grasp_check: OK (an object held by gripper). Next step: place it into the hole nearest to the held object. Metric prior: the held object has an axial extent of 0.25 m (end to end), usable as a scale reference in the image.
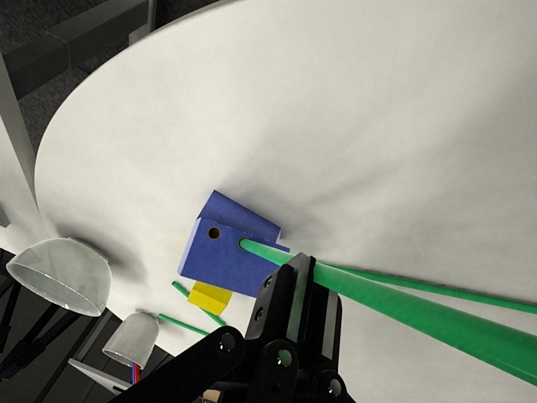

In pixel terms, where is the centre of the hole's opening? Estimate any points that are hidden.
(244, 243)

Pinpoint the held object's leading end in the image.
(245, 243)

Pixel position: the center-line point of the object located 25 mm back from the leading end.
(252, 246)

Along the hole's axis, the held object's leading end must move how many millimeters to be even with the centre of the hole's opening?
Hard to tell when looking along the axis: roughly 0 to 22 mm. A look from the side would settle it.

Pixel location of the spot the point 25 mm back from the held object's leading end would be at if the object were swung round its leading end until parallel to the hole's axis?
(253, 244)

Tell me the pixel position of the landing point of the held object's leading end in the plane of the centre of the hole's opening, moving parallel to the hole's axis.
(244, 243)

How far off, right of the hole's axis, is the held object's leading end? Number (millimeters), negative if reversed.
-0.2

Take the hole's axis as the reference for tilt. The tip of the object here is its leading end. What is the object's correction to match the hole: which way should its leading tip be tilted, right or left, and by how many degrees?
Left, 2 degrees

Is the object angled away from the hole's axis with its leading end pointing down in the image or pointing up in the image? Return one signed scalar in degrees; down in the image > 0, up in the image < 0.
-5

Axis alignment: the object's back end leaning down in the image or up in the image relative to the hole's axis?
Down
